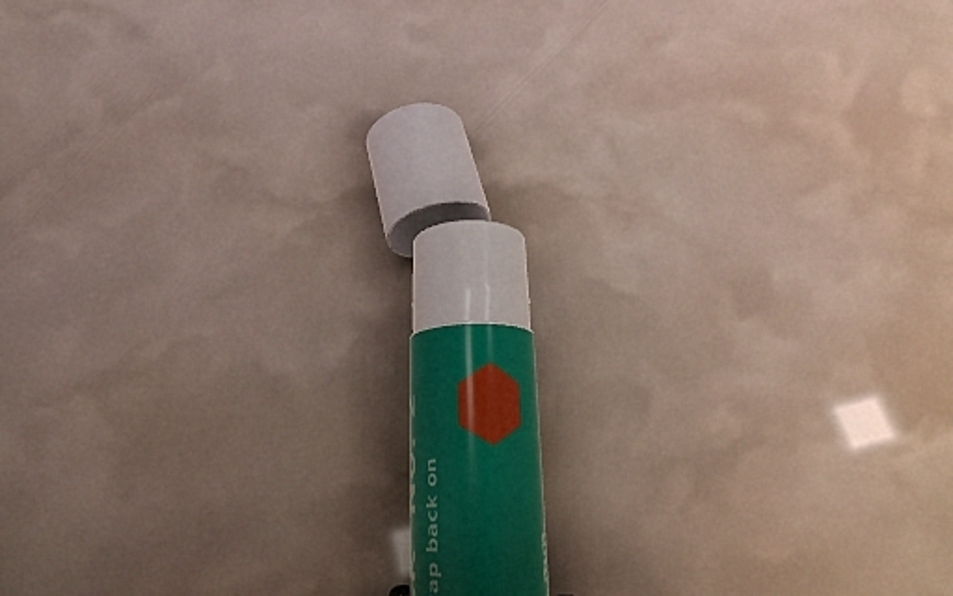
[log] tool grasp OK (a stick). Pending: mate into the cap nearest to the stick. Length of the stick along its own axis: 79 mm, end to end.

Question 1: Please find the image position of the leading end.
(469,241)
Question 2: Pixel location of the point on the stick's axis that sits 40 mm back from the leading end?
(477,503)
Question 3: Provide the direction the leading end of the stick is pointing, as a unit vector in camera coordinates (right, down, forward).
[-0.03, -0.96, 0.29]
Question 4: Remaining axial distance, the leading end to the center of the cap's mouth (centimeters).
0.96 cm
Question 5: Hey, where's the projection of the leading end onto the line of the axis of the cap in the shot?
(451,277)
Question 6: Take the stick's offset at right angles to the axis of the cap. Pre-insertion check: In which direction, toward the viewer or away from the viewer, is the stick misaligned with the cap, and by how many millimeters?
Toward the viewer, 11.2 mm
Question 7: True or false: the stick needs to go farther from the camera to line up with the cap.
True
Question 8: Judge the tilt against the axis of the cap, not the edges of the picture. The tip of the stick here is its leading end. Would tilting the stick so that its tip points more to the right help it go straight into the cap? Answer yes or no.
no
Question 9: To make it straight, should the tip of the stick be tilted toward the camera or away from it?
The tip should be tilted 6° away from the camera.
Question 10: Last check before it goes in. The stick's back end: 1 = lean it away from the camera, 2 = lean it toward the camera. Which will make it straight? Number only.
2
